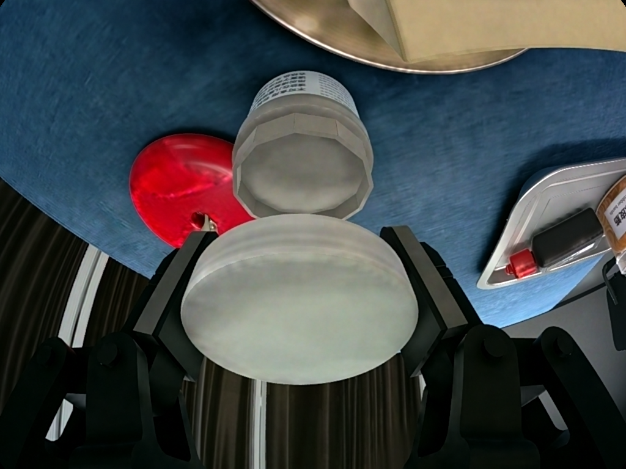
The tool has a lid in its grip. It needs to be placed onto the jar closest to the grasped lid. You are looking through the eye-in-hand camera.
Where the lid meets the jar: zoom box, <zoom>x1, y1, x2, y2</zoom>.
<zoom>130, 60, 460, 390</zoom>
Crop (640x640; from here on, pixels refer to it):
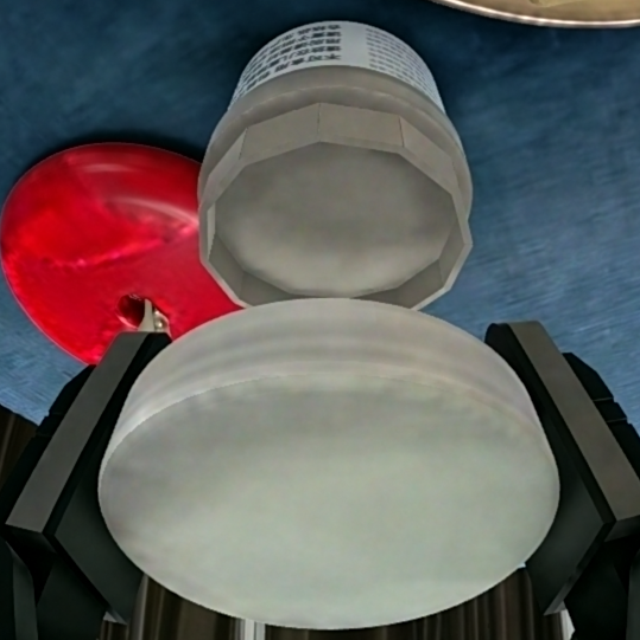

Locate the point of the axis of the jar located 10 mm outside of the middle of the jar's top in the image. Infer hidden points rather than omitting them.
[332, 297]

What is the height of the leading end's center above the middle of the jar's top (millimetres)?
38 mm

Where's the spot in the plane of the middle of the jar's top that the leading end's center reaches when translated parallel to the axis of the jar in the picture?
[331, 252]

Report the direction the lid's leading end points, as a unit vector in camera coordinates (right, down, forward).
[-0.04, -0.60, 0.80]

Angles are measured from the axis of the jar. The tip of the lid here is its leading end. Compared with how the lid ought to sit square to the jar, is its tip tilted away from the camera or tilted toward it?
Away from the camera

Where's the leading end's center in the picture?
[328, 474]
